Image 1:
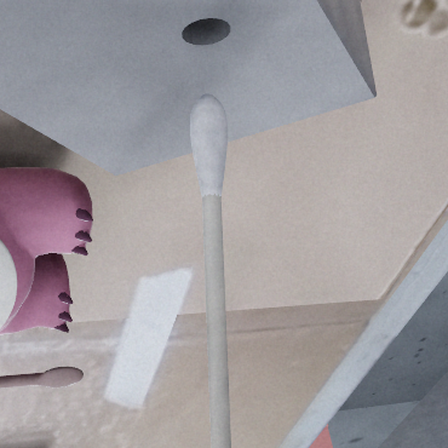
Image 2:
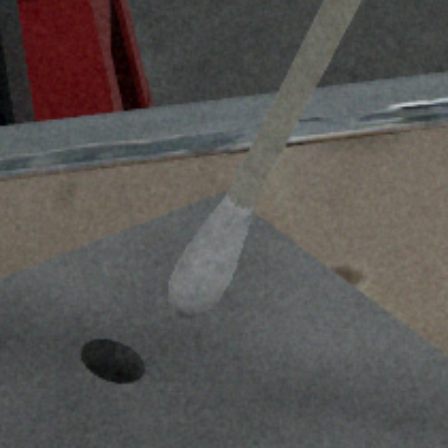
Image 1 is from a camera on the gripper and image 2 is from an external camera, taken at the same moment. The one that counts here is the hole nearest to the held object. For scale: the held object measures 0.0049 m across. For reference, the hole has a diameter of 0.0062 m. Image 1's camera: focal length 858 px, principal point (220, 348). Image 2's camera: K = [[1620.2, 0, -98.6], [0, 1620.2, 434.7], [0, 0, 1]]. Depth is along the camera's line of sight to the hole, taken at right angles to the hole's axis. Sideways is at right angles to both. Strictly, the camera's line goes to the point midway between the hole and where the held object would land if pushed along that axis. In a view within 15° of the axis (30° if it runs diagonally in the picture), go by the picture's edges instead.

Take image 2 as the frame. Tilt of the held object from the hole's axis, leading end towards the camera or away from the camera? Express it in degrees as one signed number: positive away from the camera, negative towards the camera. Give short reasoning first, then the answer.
Leading end at (182, 314)
30 mm back along its center line: (320, 42)
If it were straight, that would be at (306, 21)
The difference has a component of 13.3 px towards the camera
At about 5.53 px/mm, that's 13.3 / 5.53 = 2.4 mm
Its tail end leans asin(2.4 / 30) = 5° that way, so its leading end points away from the camera
=> 5

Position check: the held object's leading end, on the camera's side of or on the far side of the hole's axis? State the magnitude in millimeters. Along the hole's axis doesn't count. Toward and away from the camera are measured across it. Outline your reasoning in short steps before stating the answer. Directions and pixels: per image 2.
Image 2: leading end at (182, 314), hole at (112, 360)
Image 1: leading end at (207, 95), hole at (206, 32)
Let g be the gap along the axis, d the offset away from image 2's camera, and s the offset to the right in image 2
s ≈ 4.2 mm
In image 2 it looks 6.2 mm out along the axis: 0.8 g + 0.6 d - 0.01 s = 6.2
In image 1 it looks -1.0 mm across the axis (right is positive): 0.75 d - 0.66 s = -1.0
Solving: g = 6.0 mm, d = 2.4 mm
=> far side, 2.4 mm

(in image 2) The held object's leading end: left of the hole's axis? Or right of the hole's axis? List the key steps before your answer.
Leading end at (182, 314), hole at (112, 360)
Gap along the axis ≈ 6.0 mm
Pushed straight in, it lands at (161, 363)
Its miss has a component of 45.9 px right
Scale that way ≈ 10.84 px/mm
Offset = 45.9 / 10.84 = 4.2 mm
=> right

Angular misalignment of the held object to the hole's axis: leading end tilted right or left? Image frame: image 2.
left
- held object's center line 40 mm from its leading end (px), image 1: (219, 401)
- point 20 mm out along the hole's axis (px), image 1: (228, 182)
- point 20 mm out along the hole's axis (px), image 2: (182, 183)
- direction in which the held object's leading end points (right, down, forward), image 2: [-0.23, 0.64, 0.73]
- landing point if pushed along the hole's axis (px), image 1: (201, 52)
